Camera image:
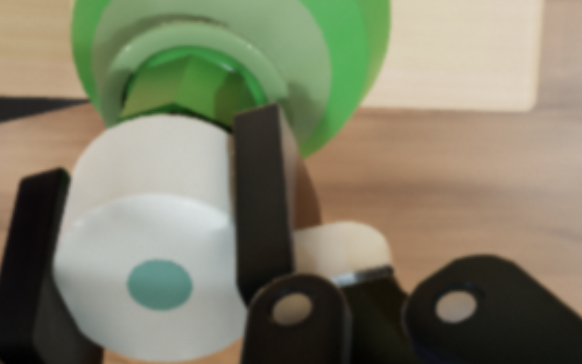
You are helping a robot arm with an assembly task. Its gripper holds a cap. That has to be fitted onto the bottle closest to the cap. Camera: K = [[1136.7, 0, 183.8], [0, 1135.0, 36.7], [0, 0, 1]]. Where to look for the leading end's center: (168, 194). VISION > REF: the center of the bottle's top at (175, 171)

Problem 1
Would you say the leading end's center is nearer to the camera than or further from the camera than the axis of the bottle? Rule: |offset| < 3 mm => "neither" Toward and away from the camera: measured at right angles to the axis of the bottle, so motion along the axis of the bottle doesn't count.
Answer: neither
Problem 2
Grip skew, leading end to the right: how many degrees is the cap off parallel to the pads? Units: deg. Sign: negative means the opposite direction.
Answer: +0.4
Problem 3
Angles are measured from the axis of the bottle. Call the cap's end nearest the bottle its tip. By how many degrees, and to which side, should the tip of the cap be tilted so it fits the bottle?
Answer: 8.0° to the right
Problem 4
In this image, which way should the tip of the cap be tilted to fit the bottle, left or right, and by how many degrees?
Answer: Right, 8.0 degrees
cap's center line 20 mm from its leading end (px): (160, 282)
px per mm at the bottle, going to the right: 6.4
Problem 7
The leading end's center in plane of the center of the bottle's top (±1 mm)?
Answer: no
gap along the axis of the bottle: 6.1 mm
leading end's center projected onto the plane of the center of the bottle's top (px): (175, 172)
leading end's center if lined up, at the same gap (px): (168, 192)
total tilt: 8.0°
